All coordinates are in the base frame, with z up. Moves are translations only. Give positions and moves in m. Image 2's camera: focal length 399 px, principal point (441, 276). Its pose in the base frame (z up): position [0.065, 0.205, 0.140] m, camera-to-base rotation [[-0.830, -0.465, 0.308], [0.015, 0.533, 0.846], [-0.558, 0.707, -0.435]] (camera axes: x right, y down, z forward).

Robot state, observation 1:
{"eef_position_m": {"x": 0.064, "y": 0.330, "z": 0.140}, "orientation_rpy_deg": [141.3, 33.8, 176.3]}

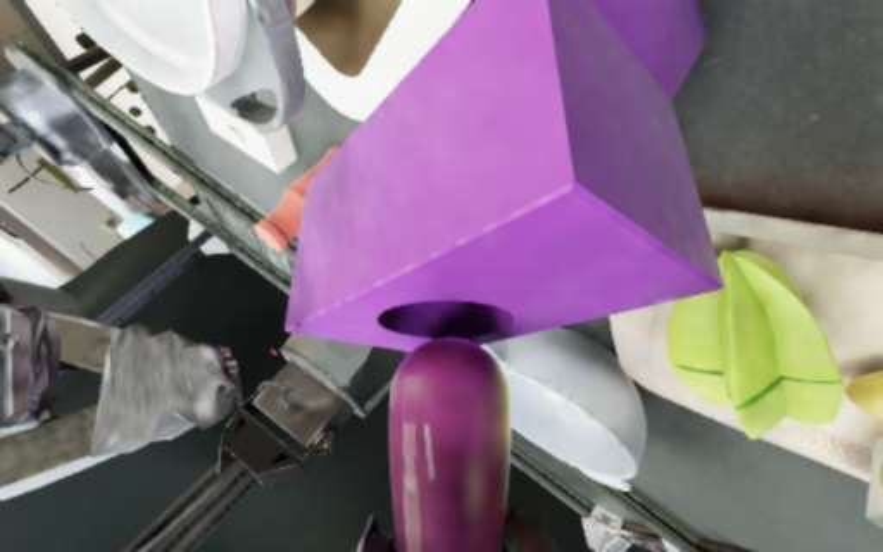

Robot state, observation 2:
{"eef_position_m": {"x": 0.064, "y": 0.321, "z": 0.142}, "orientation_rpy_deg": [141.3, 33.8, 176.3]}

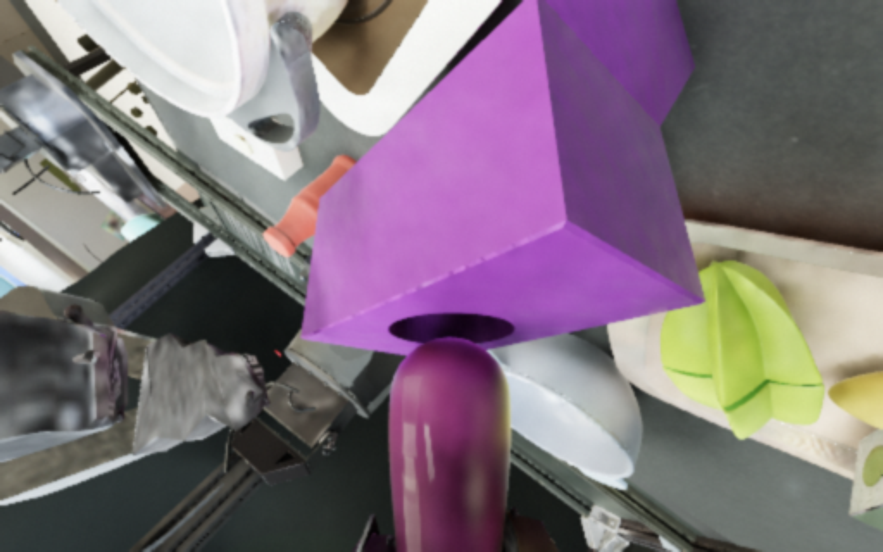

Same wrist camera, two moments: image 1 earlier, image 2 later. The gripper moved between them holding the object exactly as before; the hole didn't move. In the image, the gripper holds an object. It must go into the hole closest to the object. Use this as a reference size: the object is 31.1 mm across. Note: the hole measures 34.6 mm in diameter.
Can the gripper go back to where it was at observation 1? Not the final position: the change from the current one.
{"x": 0.000, "y": 0.009, "z": -0.002}
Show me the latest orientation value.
[141.3, 33.8, 176.3]
